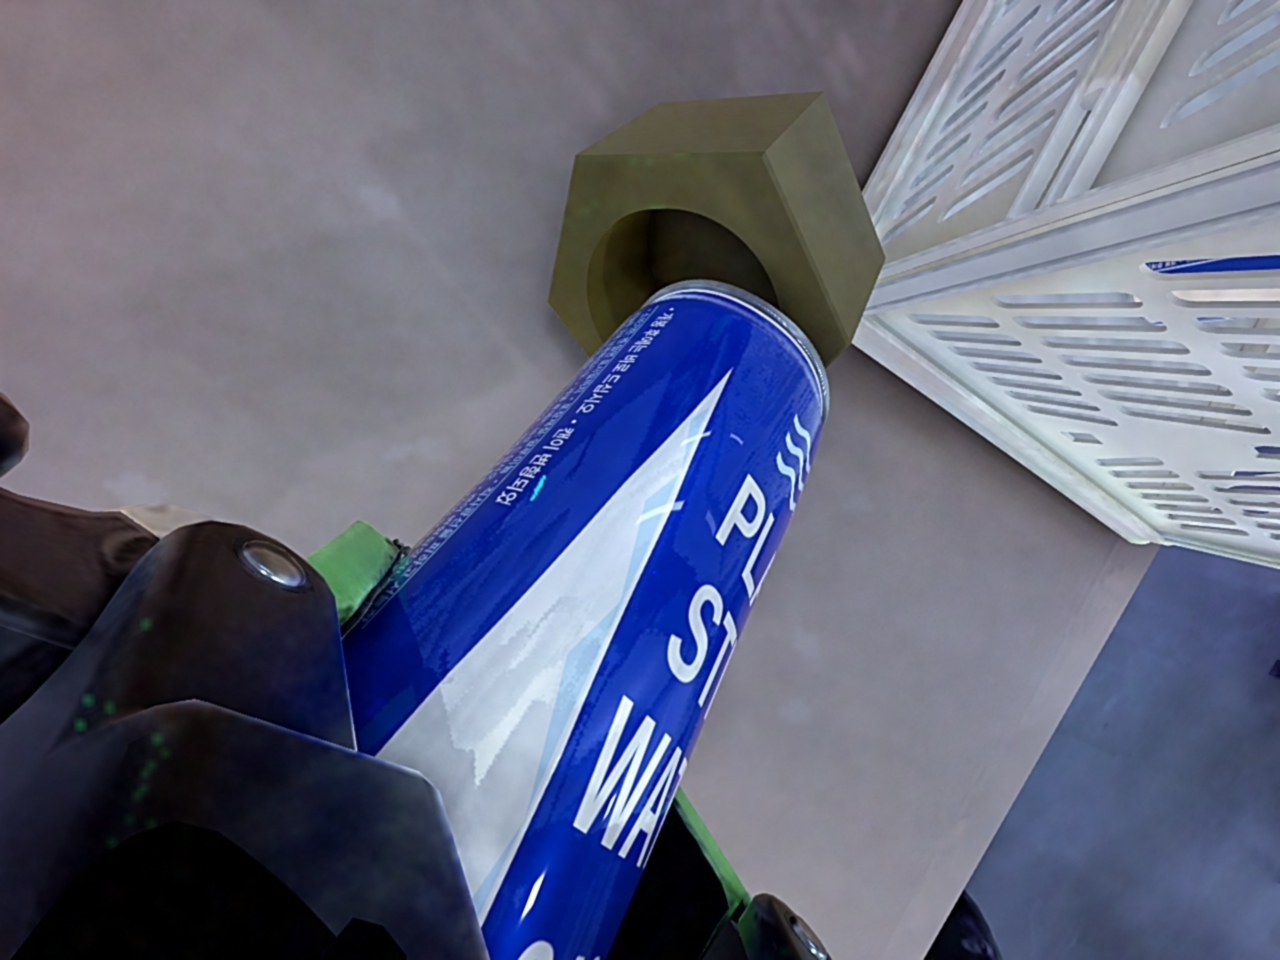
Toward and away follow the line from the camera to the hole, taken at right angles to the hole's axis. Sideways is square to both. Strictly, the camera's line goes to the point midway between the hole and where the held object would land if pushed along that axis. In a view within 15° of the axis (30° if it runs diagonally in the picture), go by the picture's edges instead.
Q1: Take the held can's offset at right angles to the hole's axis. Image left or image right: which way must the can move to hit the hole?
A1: Image left
